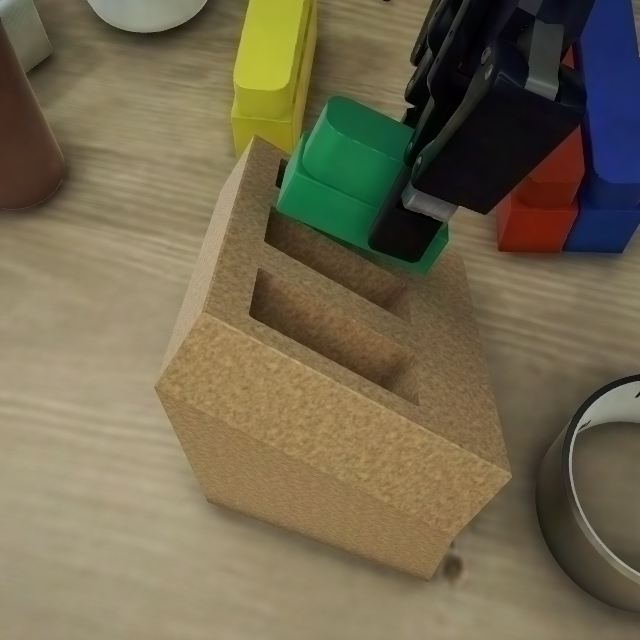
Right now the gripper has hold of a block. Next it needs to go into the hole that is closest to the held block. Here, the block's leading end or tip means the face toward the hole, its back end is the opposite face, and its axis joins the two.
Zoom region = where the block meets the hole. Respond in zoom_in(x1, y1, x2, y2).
zoom_in(210, 110, 480, 380)
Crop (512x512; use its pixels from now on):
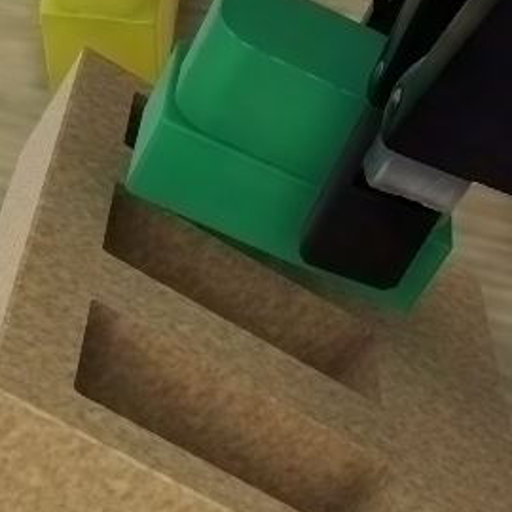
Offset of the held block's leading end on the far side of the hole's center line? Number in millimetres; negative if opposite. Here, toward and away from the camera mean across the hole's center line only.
15
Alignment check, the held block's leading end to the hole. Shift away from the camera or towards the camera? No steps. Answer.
towards
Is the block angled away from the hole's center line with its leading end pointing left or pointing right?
right
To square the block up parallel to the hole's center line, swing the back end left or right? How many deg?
3 deg right
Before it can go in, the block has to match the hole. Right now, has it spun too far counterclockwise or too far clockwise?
counterclockwise
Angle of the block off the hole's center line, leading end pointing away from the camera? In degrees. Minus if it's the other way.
12
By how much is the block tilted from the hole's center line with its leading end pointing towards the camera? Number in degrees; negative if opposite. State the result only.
-12
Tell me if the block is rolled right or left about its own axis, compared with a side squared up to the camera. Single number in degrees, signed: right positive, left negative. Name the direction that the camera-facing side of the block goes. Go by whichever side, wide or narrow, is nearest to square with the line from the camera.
13
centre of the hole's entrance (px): [246, 291]
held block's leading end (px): [274, 209]
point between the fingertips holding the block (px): [343, 213]
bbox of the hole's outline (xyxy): [101, 180, 381, 406]
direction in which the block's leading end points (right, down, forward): [-0.41, 0.66, 0.63]
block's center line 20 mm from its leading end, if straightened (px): [328, 132]
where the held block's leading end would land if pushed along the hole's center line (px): [243, 253]
